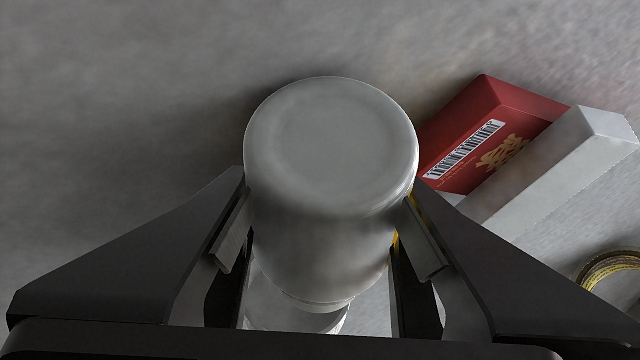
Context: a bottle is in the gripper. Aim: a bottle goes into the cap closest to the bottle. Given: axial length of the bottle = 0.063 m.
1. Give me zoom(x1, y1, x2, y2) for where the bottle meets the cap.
zoom(230, 30, 560, 360)
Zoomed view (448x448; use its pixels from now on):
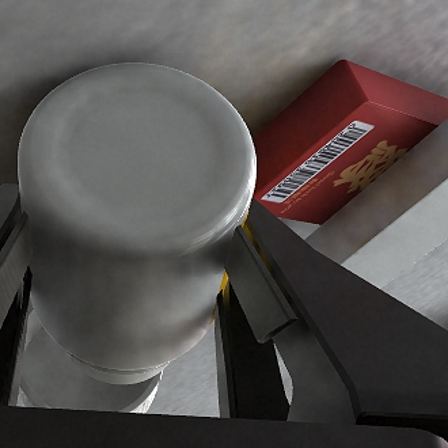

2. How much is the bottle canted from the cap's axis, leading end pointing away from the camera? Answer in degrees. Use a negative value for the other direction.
-0.8

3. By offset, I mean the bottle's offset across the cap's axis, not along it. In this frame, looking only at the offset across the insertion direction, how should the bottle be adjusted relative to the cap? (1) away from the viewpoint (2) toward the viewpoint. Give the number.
2

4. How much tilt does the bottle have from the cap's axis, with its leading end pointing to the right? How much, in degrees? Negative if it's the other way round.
0.3
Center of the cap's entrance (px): (88, 348)
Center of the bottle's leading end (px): (121, 327)
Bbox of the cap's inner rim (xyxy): [17, 285, 159, 417]
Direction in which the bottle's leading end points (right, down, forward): [-0.04, 0.54, 0.84]
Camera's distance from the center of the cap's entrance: 19.8 cm
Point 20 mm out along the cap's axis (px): (90, 307)

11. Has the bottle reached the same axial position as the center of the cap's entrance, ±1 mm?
No
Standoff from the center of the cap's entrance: 6.4 mm
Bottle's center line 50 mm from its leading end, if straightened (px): (135, 198)
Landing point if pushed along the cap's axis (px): (119, 340)
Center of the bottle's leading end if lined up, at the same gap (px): (89, 336)
